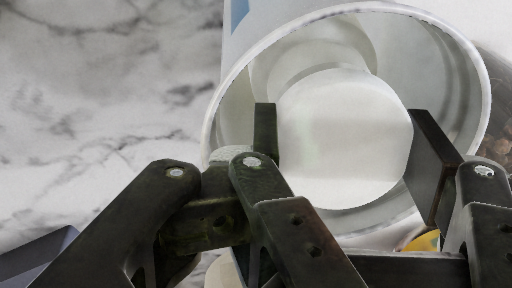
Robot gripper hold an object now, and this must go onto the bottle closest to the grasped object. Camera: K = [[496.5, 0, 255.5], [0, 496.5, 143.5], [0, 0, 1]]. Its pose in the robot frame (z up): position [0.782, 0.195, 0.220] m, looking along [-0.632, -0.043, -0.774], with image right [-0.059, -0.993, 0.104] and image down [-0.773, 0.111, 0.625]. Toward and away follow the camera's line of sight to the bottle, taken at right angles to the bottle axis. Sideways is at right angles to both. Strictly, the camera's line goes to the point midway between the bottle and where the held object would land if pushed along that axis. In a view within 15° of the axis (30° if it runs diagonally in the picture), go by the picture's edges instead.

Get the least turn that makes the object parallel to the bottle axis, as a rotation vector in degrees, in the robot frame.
[4, -11, 0]
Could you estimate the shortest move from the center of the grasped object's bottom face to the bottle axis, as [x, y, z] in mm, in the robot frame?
[-2.9, -0.6, 0.0]
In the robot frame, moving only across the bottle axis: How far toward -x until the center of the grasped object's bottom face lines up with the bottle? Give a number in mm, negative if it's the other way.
2.9
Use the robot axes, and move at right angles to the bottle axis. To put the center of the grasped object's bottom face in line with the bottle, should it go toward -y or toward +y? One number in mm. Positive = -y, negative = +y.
0.6
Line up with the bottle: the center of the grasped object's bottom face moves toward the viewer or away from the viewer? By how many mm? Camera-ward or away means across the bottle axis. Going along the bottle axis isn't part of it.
away, 2.9 mm
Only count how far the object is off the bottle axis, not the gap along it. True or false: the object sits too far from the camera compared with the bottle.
False
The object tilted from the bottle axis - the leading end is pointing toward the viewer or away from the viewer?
away
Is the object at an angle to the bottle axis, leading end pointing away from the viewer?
yes
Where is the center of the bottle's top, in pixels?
[326, 110]
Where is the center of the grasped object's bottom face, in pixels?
[336, 132]
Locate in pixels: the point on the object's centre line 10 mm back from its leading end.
[340, 146]
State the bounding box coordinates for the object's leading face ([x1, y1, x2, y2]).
[267, 67, 404, 190]
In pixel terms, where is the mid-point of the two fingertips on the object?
[335, 129]
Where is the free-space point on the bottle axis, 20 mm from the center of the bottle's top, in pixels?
[338, 143]
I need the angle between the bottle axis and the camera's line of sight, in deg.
38°
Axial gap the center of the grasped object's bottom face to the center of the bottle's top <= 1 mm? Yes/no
no
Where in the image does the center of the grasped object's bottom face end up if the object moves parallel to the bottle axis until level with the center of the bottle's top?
[325, 104]
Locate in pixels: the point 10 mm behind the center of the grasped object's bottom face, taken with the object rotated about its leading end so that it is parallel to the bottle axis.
[343, 151]
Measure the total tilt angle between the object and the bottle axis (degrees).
12°
